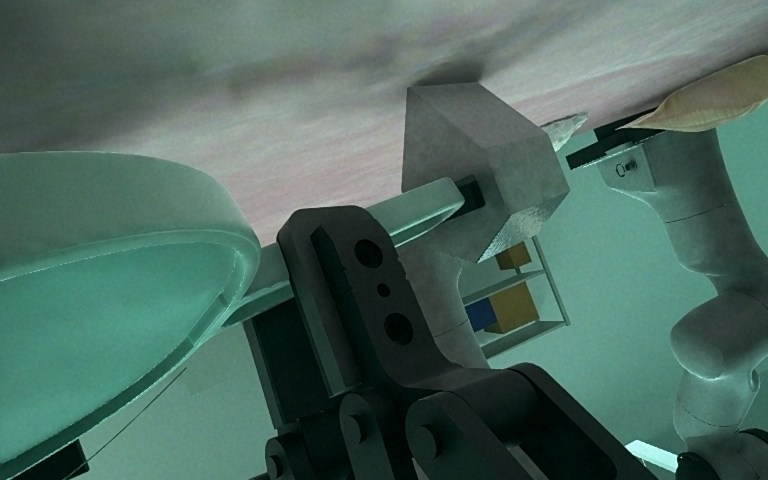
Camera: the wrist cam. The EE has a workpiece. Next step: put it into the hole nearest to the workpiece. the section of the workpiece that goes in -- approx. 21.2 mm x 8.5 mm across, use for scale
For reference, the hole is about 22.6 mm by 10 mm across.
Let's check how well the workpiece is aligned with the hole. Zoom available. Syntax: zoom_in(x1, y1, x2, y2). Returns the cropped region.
zoom_in(350, 90, 520, 260)
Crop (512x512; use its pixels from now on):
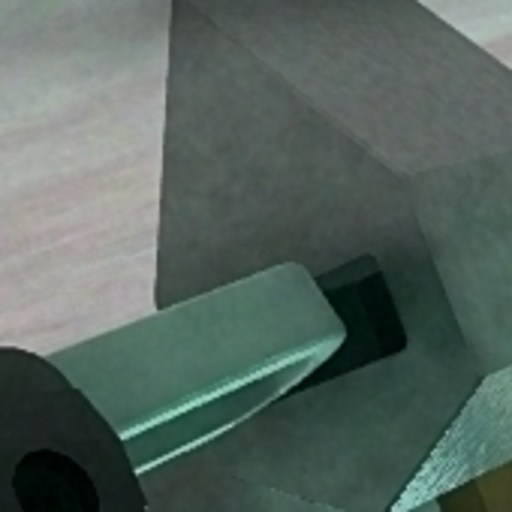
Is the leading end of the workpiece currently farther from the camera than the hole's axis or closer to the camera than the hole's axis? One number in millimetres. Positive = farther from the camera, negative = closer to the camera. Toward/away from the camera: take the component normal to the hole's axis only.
0.3
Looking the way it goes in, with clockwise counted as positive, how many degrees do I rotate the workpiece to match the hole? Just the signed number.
+13.4
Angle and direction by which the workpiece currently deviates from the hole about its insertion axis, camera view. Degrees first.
13.4° counterclockwise
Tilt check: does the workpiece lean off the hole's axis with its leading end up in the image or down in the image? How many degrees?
3.7 degrees up
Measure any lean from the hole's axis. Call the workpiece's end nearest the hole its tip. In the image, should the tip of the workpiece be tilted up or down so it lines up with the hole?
down
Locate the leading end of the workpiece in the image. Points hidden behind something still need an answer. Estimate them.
[296, 331]
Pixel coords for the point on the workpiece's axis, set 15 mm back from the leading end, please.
[201, 373]
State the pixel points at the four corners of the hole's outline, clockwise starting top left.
[208, 326], [373, 250], [411, 347], [242, 415]
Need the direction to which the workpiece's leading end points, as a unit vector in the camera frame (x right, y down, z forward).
[0.67, -0.31, 0.68]
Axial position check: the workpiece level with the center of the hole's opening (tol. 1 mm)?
Yes
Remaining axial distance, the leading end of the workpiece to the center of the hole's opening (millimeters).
0.8 mm
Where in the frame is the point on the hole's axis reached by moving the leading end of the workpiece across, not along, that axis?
[300, 337]
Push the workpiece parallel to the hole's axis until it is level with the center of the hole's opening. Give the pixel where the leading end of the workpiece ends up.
[300, 330]
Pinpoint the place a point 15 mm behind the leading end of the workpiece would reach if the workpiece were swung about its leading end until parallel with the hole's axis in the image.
[201, 362]
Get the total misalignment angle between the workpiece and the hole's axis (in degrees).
4.2
